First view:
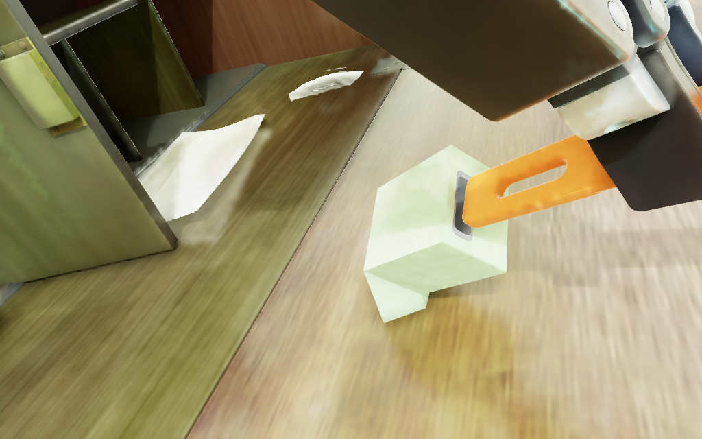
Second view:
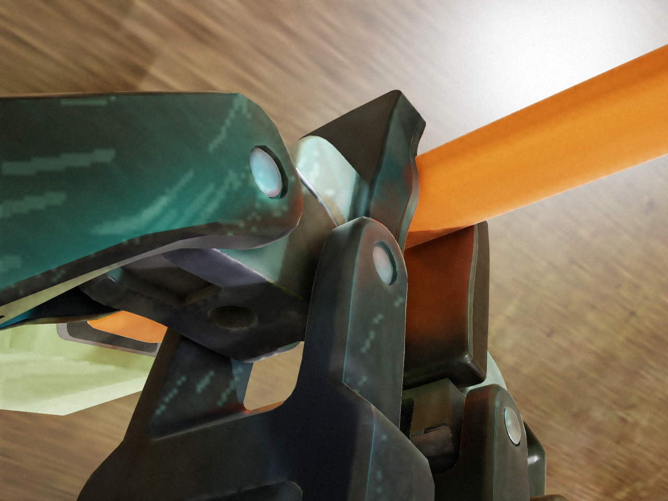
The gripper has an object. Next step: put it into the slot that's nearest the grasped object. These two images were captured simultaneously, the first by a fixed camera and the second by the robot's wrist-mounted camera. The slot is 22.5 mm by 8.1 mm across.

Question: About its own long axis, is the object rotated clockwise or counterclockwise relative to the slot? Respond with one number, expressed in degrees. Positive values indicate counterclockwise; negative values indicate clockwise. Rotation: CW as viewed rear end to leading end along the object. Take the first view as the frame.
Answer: -1
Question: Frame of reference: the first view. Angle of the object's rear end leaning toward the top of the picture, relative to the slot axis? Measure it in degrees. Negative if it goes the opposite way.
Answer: -3
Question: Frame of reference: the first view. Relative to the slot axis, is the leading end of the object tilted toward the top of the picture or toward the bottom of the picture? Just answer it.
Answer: up
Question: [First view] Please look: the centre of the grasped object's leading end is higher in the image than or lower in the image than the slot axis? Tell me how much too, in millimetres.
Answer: 0 mm
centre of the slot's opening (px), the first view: (464, 205)
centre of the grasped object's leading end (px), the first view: (468, 203)
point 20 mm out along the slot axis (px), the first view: (508, 185)
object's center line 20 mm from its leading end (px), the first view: (514, 187)
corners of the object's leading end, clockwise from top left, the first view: (465, 178), (476, 185), (470, 229), (459, 222)
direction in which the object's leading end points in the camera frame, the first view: [-0.55, 0.24, 0.80]
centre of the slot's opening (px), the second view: (115, 327)
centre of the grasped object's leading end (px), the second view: (119, 324)
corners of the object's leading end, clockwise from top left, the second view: (83, 300), (153, 321), (152, 346), (81, 328)
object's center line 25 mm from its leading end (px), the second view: (202, 290)
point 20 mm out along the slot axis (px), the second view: (175, 302)
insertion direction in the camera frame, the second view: [-0.78, 0.31, 0.54]
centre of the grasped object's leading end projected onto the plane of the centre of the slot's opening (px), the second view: (114, 326)
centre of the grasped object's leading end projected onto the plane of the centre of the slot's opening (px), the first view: (464, 205)
